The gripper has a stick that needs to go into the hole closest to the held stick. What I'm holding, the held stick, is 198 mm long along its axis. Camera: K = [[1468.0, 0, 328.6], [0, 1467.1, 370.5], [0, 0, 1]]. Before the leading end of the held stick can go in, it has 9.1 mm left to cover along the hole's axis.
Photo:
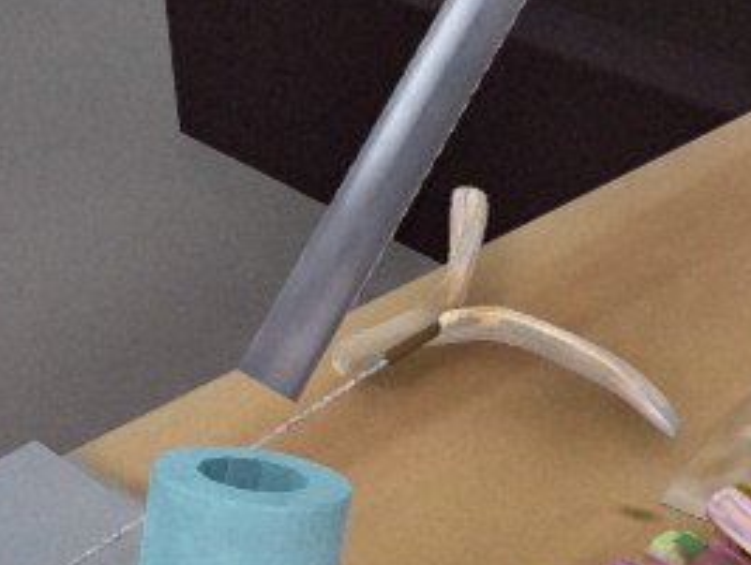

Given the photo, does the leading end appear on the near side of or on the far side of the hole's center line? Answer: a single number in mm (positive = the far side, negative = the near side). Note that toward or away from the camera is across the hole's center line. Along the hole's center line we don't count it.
-0.3
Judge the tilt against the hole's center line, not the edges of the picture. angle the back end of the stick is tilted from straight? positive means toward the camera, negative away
-11°
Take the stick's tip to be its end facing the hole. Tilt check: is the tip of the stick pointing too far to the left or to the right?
left
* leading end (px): (266, 387)
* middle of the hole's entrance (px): (253, 474)
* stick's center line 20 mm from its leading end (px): (365, 212)
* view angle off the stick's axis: 89 degrees
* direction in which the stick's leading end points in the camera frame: [-0.49, 0.87, -0.01]
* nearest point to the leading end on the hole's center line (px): (265, 386)
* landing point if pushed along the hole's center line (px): (253, 475)
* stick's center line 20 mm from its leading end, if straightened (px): (295, 187)
